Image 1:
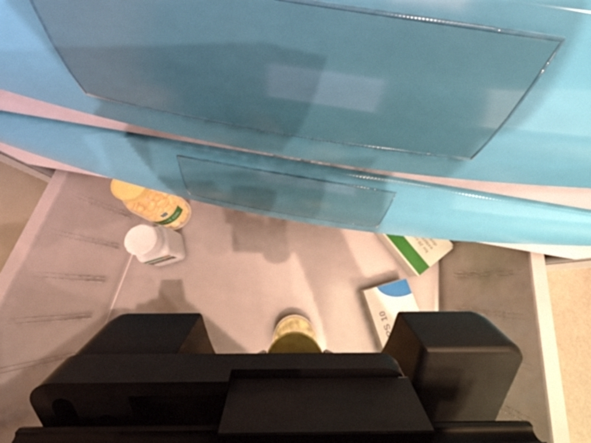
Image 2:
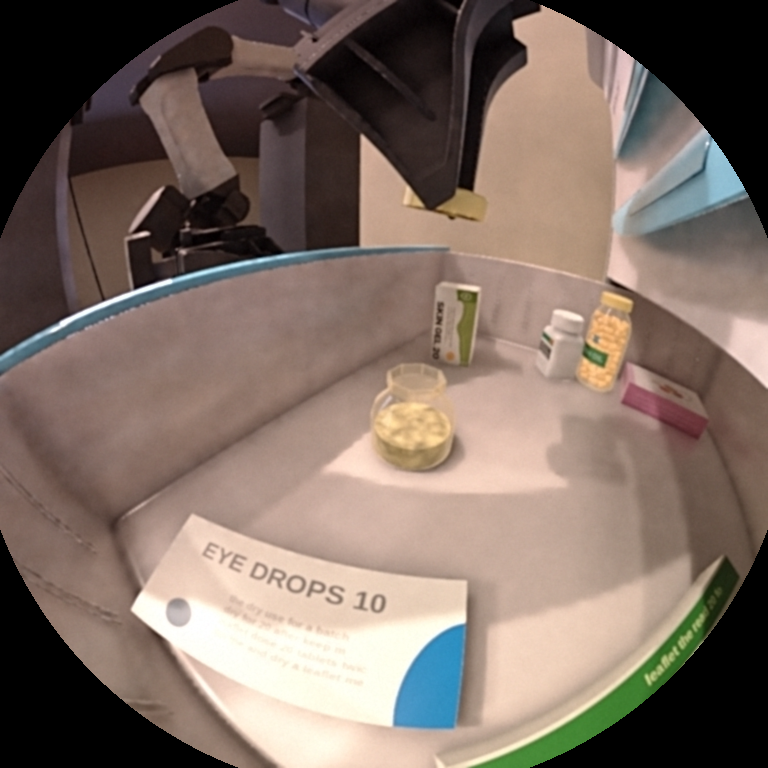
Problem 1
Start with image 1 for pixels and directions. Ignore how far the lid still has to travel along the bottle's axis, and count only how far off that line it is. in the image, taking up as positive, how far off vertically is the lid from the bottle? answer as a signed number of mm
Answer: +7.1 mm
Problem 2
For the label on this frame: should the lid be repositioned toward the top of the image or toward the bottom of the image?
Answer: Bottom
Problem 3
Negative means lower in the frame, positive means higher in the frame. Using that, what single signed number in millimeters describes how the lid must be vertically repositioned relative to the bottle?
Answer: -7.1 mm
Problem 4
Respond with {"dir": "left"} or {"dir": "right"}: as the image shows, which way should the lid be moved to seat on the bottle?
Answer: {"dir": "right"}
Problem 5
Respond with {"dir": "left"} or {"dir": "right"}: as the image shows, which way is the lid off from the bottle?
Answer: {"dir": "left"}
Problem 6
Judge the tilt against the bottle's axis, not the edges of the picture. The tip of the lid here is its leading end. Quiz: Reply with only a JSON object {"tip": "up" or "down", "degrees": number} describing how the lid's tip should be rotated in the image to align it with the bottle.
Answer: {"tip": "up", "degrees": 8}
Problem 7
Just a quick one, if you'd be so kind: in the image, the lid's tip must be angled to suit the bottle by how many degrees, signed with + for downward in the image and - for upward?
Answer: -8°
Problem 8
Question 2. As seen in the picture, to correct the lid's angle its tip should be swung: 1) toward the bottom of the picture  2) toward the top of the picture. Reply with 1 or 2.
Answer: 2
